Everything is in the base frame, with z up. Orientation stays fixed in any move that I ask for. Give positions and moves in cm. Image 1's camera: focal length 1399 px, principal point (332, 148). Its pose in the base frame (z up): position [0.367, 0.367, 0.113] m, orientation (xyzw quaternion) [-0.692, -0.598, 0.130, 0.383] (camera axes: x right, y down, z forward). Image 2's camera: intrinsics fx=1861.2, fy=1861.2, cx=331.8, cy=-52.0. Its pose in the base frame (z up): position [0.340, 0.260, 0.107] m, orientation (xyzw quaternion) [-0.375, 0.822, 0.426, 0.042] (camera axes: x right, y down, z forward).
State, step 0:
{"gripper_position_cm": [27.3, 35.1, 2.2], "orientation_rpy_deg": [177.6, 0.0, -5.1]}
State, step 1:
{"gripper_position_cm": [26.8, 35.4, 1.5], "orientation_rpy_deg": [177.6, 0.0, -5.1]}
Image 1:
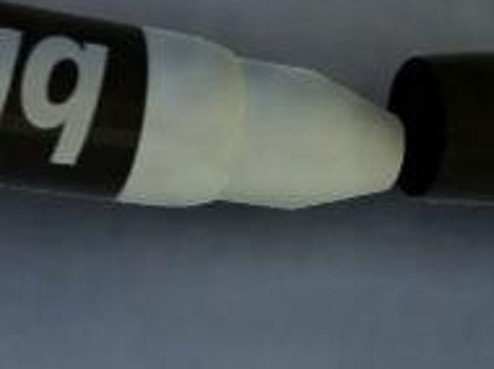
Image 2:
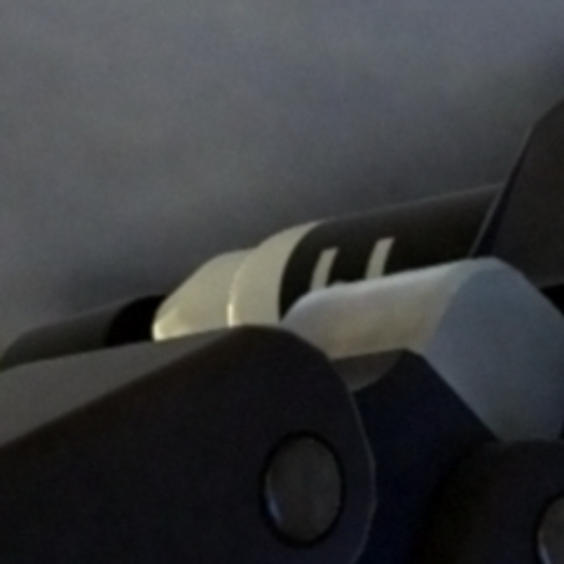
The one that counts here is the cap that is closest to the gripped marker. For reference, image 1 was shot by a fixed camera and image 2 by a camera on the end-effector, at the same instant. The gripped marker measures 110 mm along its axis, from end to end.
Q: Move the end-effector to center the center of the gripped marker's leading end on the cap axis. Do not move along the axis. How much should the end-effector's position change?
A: [-0.1, 0.0, 0.3]

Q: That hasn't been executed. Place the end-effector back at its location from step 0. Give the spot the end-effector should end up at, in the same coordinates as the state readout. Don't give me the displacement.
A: [27.3, 35.1, 2.2]
